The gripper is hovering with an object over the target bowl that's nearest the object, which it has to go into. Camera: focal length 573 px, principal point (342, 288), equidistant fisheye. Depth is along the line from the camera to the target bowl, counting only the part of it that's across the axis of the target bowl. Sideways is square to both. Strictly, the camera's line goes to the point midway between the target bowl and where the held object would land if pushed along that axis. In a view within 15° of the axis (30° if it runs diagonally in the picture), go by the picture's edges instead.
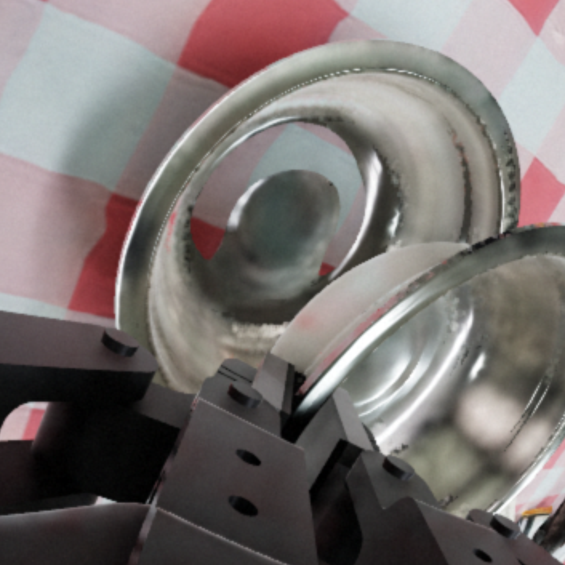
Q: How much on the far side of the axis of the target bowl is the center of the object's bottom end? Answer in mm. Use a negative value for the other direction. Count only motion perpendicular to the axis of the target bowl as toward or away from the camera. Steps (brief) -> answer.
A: Leading end at (368, 360), target bowl at (351, 281)
Gap along the axis ≈ 4.1 mm
Pushed straight in, it lands at (361, 352)
Its miss has a component of 55.9 px farther from the camera
Scale that way ≈ 2.21 px/mm
Offset = 55.9 / 2.21 = 25.3 mm
So: 25.3

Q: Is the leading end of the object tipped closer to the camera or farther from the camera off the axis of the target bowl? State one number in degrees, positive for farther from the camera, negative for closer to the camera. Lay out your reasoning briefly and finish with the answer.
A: Leading end at (368, 360)
30 mm back along its center line: (428, 421)
If it were straight, that would be at (428, 420)
The difference has a component of 1.1 px farther from the camera
At about 1.73 px/mm, that's 1.1 / 1.73 = 0.6 mm
Its rear end leans asin(0.6 / 30) = 1° that way, so its leading end points closer to the camera
So: -1

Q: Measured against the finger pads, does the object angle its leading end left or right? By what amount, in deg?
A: left, 36°
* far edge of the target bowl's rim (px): (432, 366)
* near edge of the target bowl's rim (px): (216, 140)
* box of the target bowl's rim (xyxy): [141, 70, 504, 444]
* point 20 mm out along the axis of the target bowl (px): (393, 318)
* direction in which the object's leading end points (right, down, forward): [-0.53, -0.50, 0.69]
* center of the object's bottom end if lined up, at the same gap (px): (359, 288)
